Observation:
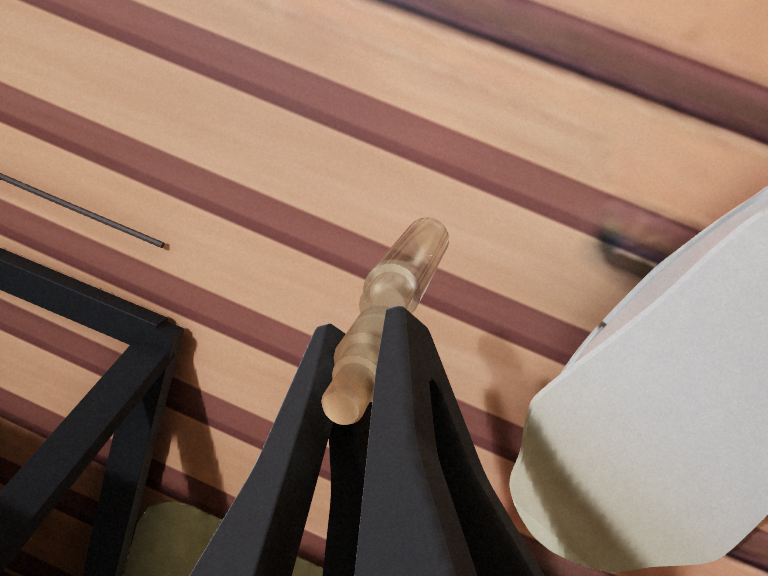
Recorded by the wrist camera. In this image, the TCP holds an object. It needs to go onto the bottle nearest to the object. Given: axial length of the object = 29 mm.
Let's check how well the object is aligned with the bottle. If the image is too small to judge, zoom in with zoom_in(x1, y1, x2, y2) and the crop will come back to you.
zoom_in(270, 240, 490, 460)
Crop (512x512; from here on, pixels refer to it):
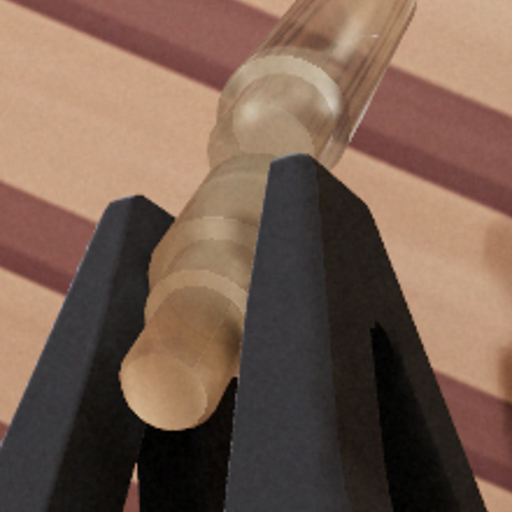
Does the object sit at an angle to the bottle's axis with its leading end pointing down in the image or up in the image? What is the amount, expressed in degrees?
up, 6°
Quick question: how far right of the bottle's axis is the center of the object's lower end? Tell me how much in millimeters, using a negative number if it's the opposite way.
+1.3
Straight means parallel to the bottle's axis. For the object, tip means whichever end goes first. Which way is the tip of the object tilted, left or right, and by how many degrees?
Right, 3 degrees
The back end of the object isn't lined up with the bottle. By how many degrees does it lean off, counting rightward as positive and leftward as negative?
-3°
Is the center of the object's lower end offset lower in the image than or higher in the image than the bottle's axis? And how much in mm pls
lower, 5.0 mm
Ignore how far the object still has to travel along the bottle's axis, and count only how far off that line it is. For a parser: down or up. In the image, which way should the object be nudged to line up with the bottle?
up
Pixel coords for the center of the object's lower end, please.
(265, 221)
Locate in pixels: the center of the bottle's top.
(260, 155)
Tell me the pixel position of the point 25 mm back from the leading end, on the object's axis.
(180, 364)
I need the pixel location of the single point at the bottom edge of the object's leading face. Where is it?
(267, 287)
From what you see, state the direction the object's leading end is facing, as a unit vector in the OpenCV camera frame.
[0.27, -0.39, 0.88]
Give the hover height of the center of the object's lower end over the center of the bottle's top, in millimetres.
4.0 mm
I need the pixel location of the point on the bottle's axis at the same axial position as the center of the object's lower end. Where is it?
(251, 169)
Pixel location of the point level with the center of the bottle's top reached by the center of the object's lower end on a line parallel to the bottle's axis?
(274, 206)
